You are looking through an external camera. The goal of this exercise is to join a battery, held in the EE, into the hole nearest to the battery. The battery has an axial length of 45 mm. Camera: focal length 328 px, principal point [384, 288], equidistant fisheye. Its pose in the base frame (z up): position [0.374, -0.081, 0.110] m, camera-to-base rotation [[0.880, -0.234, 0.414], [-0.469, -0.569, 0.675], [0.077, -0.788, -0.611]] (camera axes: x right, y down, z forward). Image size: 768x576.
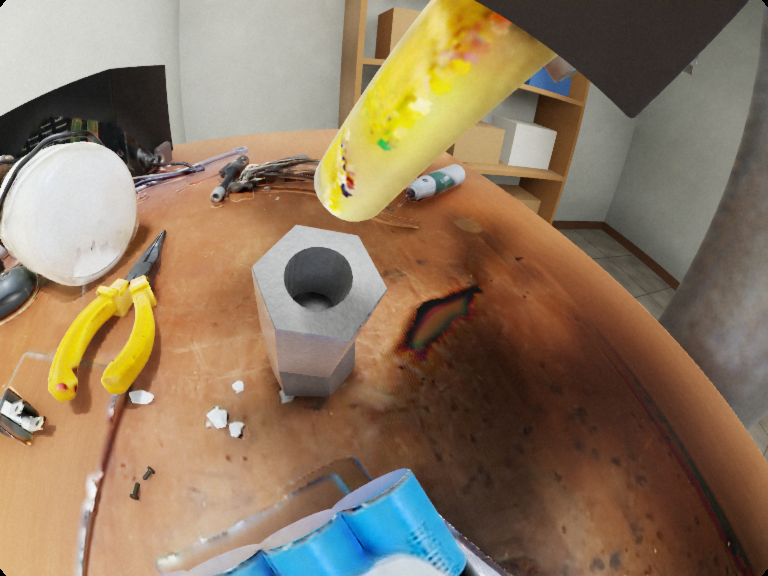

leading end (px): [351, 188]
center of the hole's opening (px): [320, 277]
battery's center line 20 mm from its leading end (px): [415, 112]
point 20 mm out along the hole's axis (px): [331, 230]
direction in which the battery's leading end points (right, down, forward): [-0.48, 0.27, 0.83]
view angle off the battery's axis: 41°
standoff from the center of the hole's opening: 0.0333 m
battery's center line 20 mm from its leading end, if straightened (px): [384, 88]
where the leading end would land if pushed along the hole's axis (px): [326, 280]

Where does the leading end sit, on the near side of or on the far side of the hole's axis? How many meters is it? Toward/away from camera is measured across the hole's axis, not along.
0.0004 m to the near side

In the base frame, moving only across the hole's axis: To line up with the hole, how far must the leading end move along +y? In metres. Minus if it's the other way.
0.0011

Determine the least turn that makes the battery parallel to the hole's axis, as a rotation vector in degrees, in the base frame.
[-13, -7, -4]

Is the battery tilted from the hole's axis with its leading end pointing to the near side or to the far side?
far side

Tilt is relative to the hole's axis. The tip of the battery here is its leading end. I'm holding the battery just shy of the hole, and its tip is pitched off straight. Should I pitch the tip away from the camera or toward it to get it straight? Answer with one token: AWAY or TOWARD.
TOWARD

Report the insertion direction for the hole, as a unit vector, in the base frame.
[0.00, 0.44, -0.90]

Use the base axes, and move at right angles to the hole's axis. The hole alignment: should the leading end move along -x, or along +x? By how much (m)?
0.0012 m -x

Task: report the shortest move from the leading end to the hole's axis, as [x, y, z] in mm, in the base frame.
[-1.2, 1.1, 0.5]

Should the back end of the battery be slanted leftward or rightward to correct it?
It should be slanted leftward.
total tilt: 16°
